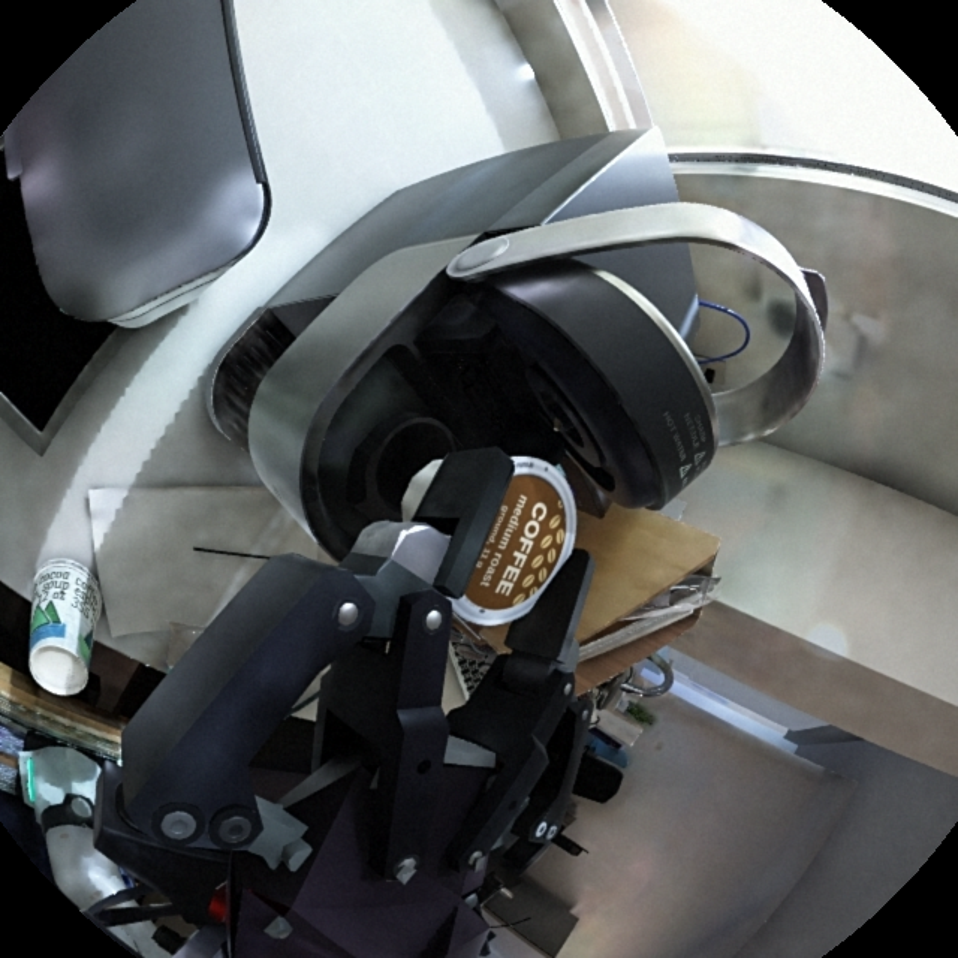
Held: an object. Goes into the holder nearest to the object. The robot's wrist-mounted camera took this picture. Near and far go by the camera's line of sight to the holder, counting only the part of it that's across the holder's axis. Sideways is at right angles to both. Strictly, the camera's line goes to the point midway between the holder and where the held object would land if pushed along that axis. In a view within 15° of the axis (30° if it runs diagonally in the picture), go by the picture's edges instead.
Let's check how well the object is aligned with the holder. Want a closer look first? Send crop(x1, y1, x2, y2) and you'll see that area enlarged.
crop(200, 250, 600, 650)
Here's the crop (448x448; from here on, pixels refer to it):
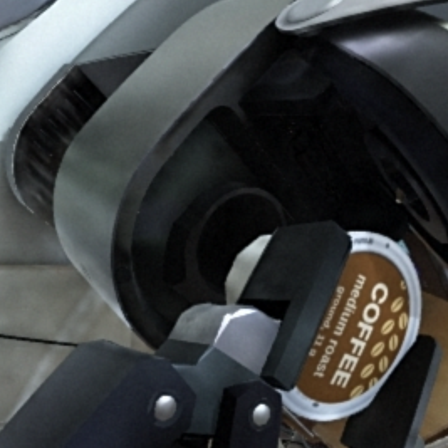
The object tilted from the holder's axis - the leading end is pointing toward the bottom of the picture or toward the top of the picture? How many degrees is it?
0°
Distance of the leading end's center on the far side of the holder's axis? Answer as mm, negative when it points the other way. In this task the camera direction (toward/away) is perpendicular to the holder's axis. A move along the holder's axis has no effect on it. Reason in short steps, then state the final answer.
Leading end at (273, 287), holder at (242, 246)
Gap along the axis ≈ 41.0 mm
Pushed straight in, it lands at (208, 251)
Its miss has a component of 27.3 px nearer to the camera
Scale that way ≈ 1.87 px/mm
Offset = 27.3 / 1.87 = 14.6 mm
So: -14.6
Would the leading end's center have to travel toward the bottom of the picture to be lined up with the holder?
No
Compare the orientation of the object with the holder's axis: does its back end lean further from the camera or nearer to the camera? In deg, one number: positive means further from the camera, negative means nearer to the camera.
-15
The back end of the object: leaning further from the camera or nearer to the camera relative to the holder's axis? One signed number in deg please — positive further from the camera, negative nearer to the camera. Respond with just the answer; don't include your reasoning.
-15
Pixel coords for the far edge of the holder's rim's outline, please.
(275, 264)
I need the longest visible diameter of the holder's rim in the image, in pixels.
107 px
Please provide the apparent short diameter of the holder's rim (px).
81 px
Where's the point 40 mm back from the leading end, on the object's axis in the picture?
(342, 325)
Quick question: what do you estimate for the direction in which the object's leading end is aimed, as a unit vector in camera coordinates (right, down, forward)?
[-0.53, -0.20, 0.82]
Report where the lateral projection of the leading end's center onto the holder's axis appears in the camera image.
(309, 278)
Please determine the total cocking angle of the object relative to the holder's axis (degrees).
15°
